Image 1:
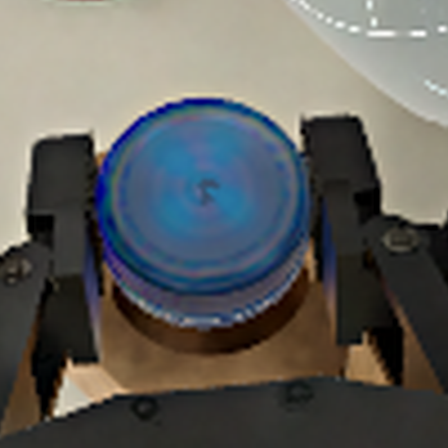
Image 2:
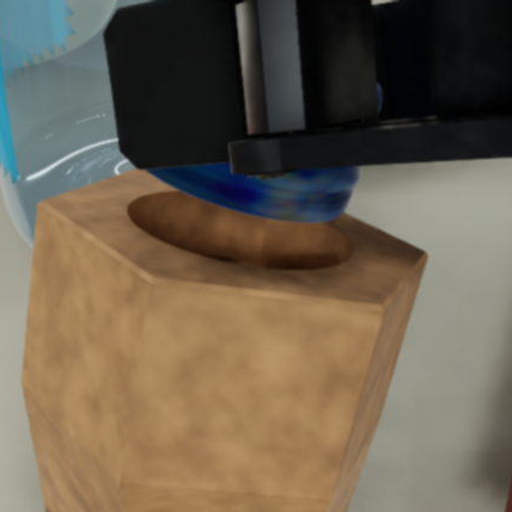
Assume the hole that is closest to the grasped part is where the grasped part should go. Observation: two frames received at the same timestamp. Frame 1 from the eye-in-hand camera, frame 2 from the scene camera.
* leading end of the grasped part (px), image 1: (204, 231)
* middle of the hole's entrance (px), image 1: (209, 260)
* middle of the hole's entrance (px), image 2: (241, 226)
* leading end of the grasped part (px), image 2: (237, 175)
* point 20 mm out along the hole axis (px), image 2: (269, 82)
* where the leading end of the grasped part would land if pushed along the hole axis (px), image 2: (228, 223)
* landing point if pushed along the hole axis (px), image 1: (206, 250)

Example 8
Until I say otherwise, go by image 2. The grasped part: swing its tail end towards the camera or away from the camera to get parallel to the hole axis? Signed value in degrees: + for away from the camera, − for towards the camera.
2

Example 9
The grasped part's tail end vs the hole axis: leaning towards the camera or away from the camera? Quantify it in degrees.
towards, 2 degrees

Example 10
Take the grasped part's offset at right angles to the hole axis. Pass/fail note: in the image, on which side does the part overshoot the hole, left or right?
Left

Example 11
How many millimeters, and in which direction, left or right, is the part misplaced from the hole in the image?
1.8 mm, left

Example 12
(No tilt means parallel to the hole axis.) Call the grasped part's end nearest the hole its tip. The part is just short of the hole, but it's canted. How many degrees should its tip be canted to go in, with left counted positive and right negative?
-6°

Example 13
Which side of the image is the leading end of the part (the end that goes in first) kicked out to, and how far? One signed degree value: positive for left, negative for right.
6°

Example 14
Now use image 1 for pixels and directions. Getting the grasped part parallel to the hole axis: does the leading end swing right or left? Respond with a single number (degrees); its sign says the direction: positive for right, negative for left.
1

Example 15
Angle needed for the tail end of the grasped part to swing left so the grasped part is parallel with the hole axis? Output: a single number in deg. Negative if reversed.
1

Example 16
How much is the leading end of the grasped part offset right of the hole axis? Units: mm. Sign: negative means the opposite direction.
-0.4
